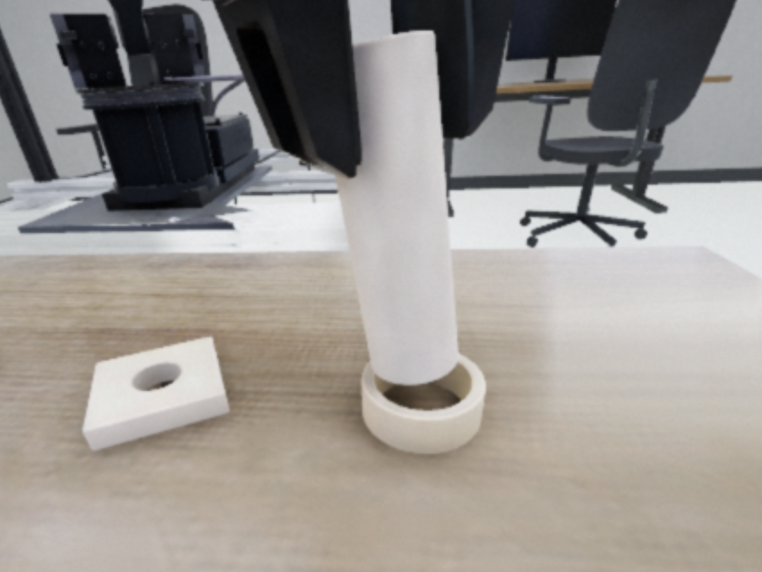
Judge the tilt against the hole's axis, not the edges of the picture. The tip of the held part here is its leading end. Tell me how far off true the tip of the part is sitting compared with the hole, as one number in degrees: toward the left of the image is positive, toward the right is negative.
-8.1°

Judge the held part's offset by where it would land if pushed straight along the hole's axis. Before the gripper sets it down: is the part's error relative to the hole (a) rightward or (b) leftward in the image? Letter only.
b

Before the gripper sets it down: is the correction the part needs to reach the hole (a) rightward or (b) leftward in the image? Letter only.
a

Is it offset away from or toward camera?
Away

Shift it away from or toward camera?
Toward

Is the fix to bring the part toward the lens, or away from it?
Toward the lens, 3.8 mm.
